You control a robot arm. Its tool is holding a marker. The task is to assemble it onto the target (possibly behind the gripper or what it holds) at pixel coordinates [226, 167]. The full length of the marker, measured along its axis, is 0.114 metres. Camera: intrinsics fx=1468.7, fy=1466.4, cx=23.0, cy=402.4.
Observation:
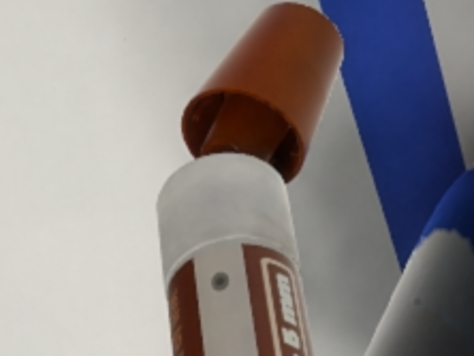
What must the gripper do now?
Swing the marker's tail end 24.7° left and 12.0° away from the camera, pivoting on its leading end. Shift the marker 1.7 mm left and 1.0 mm away from the camera. Then slide it straight on.

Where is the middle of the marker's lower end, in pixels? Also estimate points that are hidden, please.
(221, 201)

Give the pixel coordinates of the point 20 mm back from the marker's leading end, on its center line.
(236, 307)

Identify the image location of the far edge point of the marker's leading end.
(201, 246)

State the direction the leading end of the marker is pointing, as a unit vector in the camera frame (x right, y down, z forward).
[-0.01, -0.77, 0.63]

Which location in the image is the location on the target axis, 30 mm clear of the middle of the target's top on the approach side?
(140, 317)

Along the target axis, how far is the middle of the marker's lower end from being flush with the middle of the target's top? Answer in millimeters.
6.8 mm

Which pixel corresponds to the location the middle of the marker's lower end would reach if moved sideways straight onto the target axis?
(208, 199)

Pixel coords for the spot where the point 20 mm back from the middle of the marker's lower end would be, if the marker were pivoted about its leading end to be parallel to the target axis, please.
(163, 303)
